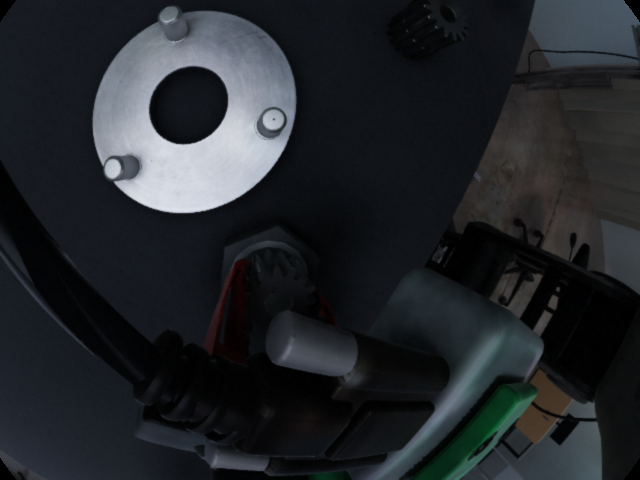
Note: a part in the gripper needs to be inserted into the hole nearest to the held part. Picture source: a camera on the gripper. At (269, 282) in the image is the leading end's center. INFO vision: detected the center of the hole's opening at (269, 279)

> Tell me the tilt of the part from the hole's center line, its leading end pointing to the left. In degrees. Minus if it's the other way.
3
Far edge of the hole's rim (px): (277, 307)
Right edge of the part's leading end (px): (302, 272)
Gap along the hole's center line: 8.8 mm
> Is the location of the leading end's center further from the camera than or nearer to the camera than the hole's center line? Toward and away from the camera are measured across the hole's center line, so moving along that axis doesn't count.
Nearer
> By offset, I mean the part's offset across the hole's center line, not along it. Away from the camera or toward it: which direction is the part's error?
Toward the camera.
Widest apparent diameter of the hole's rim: 67 px
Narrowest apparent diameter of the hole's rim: 61 px
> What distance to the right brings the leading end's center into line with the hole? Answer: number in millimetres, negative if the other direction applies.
0.3
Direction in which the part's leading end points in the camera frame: [-0.35, -0.30, 0.89]
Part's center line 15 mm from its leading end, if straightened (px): (272, 293)
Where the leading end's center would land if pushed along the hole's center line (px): (267, 276)
